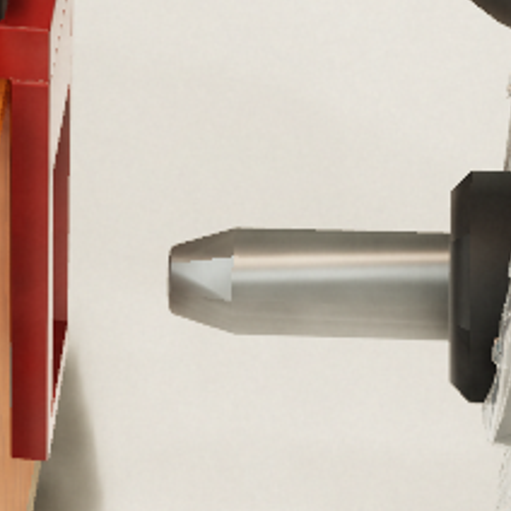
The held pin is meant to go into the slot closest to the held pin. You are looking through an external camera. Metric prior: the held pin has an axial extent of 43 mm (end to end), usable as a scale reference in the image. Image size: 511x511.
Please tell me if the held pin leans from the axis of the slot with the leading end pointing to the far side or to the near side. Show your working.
If it were straight, the held pin would be seen about 88° from end-on
It's seen about 85° from end-on
Its back end leans 88 - 85 = 3° to the near side, so its leading end points to the far side
=> far side
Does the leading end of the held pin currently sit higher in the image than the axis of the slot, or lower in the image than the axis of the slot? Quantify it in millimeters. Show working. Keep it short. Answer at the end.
Leading end at [169, 280], slot at [59, 248]
Gap along the axis ≈ 9.1 mm
Pushed straight in, it lands at [50, 269]
Its miss has a component of 22.0 px toward the bottom of the picture
Scale that way ≈ 12.99 px/mm
Offset = 22.0 / 12.99 = 1.7 mm
=> 1.7 mm lower
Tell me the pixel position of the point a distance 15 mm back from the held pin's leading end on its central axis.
[369, 285]
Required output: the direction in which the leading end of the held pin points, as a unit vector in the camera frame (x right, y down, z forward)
[-0.99, -0.01, 0.17]
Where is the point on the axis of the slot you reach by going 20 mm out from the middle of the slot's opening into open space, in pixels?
[316, 270]
